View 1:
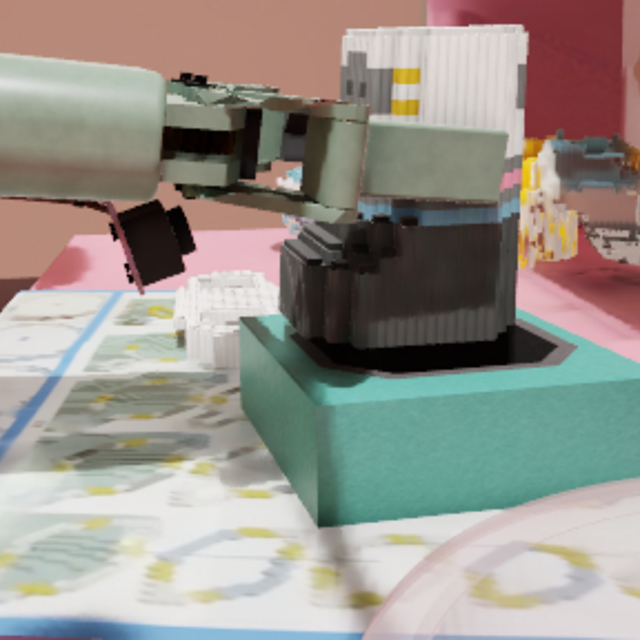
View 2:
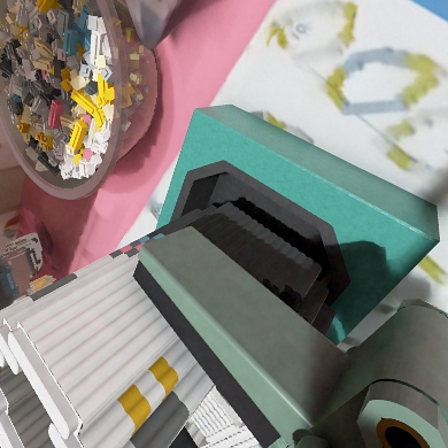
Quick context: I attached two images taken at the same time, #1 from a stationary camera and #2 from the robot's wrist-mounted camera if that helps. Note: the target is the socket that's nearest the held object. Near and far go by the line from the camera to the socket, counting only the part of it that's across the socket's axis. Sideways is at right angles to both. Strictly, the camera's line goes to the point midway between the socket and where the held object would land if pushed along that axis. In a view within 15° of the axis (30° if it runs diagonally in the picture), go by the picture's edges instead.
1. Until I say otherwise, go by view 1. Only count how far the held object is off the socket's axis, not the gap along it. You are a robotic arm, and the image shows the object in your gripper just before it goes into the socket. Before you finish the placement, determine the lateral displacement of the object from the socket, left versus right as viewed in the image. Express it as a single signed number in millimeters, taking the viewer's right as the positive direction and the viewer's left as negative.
-12.2 mm

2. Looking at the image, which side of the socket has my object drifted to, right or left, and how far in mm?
Left, 12.2 mm

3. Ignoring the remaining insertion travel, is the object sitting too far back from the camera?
Yes.

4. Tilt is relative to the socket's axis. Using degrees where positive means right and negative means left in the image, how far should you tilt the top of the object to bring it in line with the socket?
-2°

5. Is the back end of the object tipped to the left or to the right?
right

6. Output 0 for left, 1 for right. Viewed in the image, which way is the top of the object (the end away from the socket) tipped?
1

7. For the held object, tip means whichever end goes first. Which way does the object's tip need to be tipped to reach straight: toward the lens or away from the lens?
Toward the lens, by 3°.

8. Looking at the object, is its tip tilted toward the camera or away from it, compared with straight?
away

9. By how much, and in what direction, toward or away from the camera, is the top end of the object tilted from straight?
3° toward the camera
